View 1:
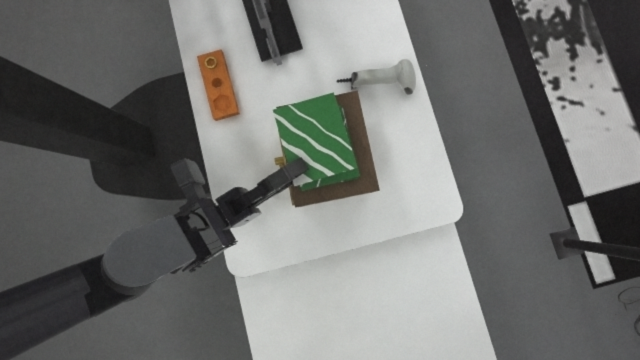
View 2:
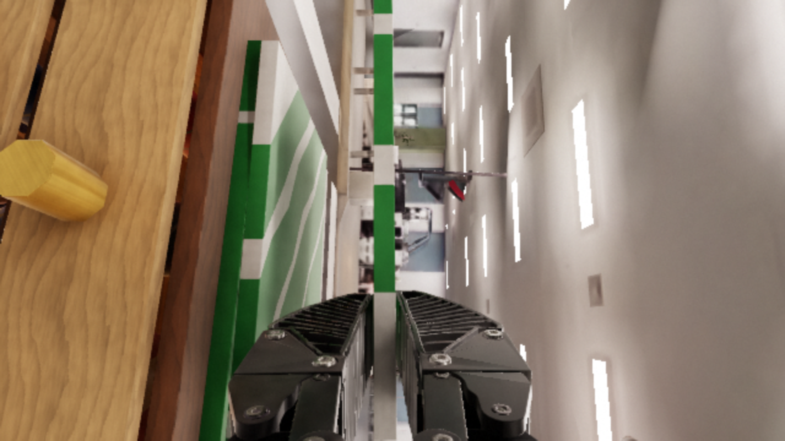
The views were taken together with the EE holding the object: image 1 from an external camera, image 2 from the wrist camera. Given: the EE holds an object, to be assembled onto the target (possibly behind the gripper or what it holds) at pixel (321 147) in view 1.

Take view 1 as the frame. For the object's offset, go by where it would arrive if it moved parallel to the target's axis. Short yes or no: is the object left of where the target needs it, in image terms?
Yes
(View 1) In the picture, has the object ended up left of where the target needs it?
Yes
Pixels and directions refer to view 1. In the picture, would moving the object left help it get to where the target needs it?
No
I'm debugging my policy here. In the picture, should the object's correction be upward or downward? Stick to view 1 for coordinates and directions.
Downward
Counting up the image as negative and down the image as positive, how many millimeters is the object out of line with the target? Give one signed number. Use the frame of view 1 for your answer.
-8 mm
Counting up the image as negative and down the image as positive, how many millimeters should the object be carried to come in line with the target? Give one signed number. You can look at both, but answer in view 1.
+8 mm
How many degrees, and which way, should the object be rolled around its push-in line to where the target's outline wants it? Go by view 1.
2° clockwise.
